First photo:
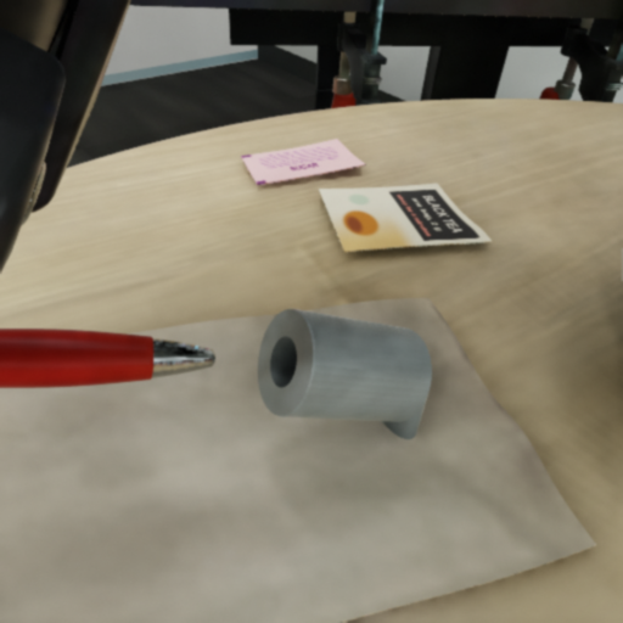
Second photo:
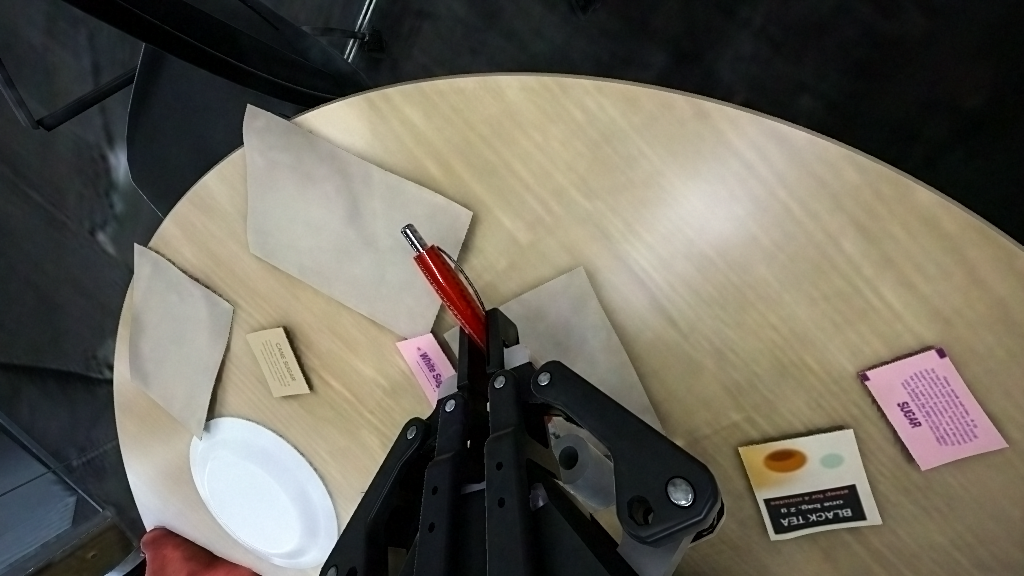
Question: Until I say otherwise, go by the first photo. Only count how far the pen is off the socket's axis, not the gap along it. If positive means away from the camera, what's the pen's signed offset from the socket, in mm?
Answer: +5.4 mm

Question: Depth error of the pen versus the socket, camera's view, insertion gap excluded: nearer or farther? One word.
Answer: farther

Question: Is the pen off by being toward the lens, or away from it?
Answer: Away from the lens, 5.4 mm.

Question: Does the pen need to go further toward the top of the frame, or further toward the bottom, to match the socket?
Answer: Further toward the top

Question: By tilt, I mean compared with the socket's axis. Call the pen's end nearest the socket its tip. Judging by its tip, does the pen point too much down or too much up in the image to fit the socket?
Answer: up

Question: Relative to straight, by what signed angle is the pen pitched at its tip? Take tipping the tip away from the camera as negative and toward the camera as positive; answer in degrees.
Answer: +11.9°
